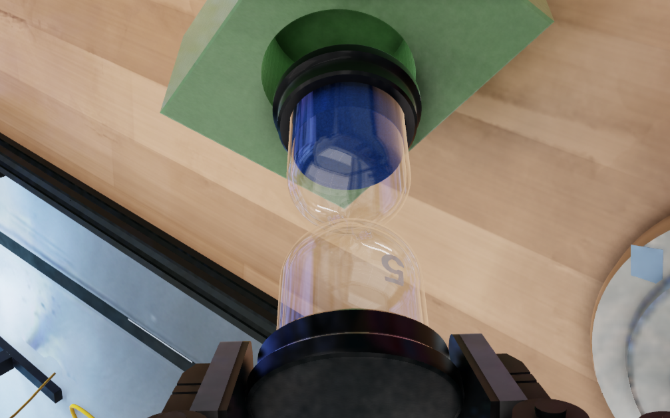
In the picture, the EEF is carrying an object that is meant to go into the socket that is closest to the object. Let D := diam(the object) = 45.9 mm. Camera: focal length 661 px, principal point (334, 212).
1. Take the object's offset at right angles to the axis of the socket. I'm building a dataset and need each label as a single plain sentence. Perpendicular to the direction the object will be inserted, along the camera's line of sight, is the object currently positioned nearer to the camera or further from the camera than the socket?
It is positioned further from the camera.
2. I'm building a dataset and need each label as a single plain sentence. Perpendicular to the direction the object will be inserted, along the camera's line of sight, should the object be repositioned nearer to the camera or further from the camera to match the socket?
It should be repositioned nearer to the camera.
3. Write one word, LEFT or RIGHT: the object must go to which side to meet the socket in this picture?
LEFT
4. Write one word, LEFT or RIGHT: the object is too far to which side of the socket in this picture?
RIGHT
